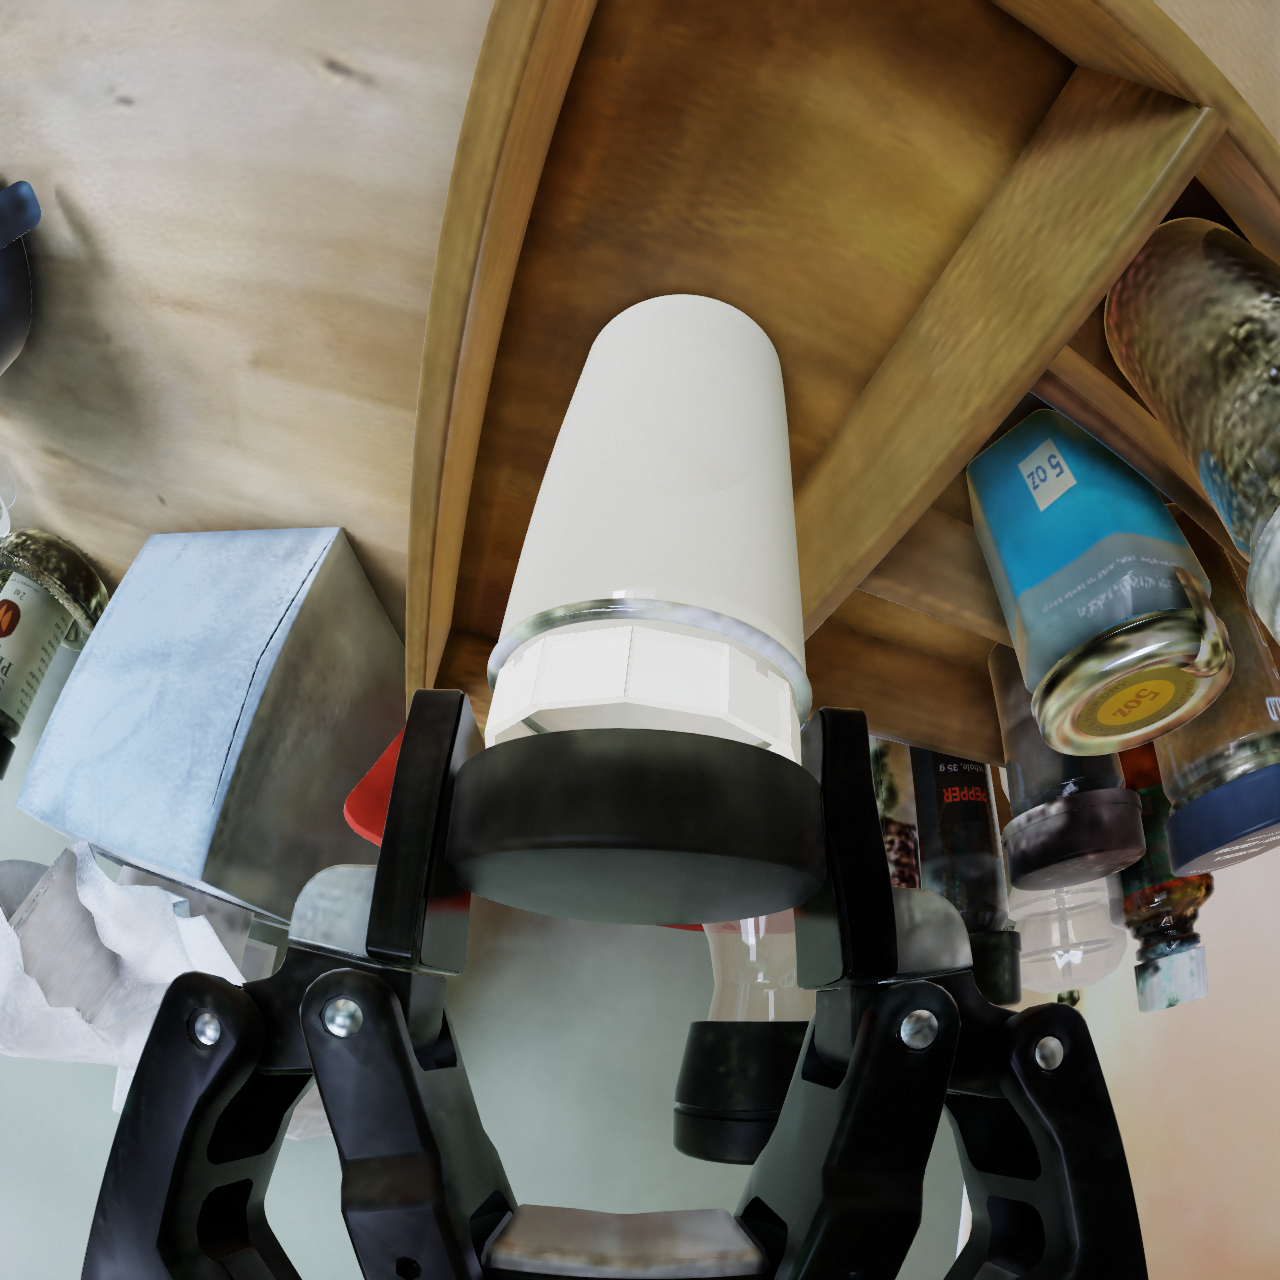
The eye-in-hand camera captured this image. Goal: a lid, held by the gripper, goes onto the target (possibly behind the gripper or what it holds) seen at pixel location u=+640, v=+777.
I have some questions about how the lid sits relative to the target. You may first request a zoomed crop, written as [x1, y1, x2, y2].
[380, 520, 940, 1080]
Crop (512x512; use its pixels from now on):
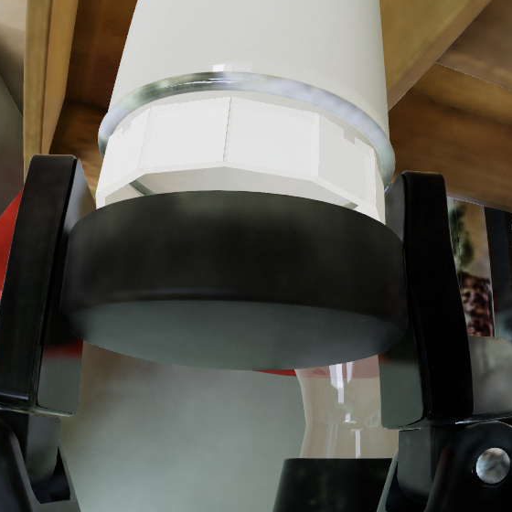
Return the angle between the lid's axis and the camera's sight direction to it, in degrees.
70°
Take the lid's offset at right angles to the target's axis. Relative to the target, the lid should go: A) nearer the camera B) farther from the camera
A
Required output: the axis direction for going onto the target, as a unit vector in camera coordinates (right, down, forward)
[0.09, -0.81, 0.58]
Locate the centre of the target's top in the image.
(238,235)
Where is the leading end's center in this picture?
(235,260)
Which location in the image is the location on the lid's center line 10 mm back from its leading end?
(233,323)
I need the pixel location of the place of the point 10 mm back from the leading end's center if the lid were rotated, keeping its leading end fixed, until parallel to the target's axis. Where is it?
(229,323)
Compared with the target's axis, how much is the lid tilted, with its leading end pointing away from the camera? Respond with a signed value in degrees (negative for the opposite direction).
-1
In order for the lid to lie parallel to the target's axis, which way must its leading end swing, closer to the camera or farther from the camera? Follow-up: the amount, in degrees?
farther, 1°
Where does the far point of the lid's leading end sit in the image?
(231,303)
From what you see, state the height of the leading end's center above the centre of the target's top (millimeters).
3.5 mm
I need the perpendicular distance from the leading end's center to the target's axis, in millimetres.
1.8 mm
